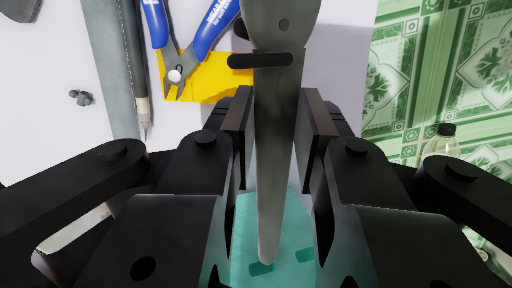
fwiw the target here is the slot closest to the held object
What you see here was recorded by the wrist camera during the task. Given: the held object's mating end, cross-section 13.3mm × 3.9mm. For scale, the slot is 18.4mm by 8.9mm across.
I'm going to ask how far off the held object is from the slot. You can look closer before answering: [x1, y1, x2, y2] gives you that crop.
[210, 178, 320, 288]
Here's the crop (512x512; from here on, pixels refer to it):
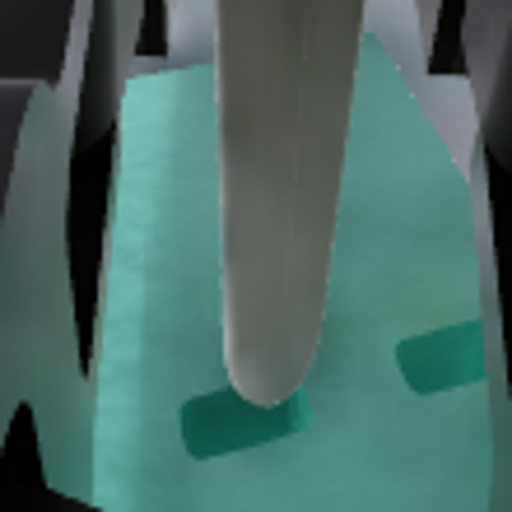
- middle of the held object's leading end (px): [269, 396]
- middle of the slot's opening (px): [245, 414]
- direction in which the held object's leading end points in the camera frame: [0.00, 0.88, 0.48]
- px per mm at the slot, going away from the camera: 7.1
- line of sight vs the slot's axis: 29°
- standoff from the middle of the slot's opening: 13 mm
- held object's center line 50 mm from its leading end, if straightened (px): [285, 121]
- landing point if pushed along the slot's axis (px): [266, 450]
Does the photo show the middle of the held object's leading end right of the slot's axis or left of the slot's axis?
right
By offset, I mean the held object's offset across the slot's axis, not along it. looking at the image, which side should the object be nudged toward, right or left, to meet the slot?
left
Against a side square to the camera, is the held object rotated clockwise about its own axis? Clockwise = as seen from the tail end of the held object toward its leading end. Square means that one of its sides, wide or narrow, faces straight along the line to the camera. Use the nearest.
no
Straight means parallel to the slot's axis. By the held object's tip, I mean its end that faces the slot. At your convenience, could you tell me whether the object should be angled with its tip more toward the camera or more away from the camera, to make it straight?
Away
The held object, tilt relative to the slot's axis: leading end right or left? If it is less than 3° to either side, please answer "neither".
neither
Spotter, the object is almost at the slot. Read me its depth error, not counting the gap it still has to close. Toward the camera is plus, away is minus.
+5 mm
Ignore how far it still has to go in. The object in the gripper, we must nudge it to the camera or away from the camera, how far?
Away from the camera, 5 mm.
